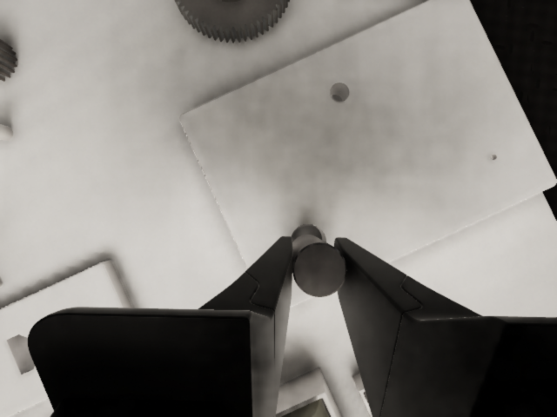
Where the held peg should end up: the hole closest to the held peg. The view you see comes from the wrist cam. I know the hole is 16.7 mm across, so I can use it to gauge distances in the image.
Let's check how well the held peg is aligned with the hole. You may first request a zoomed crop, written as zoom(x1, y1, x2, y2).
zoom(250, 200, 350, 300)
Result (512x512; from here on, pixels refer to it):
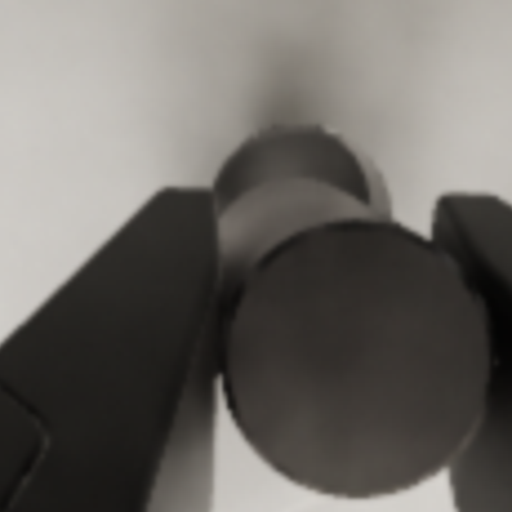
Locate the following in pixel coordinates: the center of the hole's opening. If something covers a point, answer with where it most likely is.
(299, 216)
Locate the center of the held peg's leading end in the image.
(295, 266)
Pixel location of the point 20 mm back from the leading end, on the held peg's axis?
(314, 295)
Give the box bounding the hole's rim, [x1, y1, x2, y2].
[208, 125, 390, 307]
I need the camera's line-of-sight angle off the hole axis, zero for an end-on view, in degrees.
7
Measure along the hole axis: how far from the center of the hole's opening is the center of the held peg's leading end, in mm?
Hard to tell when looking along the axis: roughly 0 to 6 mm. A look from the side would settle it.
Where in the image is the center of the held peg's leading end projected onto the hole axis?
(302, 219)
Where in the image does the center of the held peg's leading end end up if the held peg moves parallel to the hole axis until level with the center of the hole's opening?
(292, 263)
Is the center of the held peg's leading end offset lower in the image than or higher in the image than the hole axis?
Lower
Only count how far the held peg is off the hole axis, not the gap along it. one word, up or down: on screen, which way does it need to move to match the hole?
up
